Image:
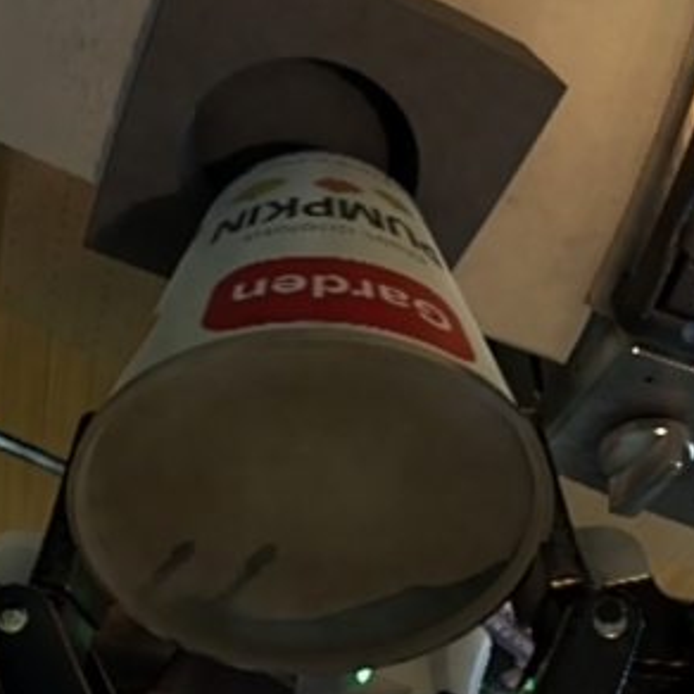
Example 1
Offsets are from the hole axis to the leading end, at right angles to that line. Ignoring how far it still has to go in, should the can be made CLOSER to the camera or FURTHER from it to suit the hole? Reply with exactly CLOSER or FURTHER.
CLOSER

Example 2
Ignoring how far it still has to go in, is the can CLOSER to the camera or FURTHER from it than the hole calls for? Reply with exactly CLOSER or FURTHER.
FURTHER

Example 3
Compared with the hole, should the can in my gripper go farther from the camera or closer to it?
It should go closer to the camera.

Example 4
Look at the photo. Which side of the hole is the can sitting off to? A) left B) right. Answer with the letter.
B

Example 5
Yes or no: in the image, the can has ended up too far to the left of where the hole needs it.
No

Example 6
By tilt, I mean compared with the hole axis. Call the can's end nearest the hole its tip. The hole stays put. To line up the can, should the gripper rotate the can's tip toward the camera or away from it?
Rotate the tip 14° toward the camera.

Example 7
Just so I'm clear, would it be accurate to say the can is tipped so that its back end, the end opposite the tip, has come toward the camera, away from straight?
Yes

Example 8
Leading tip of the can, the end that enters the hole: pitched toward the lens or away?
Away
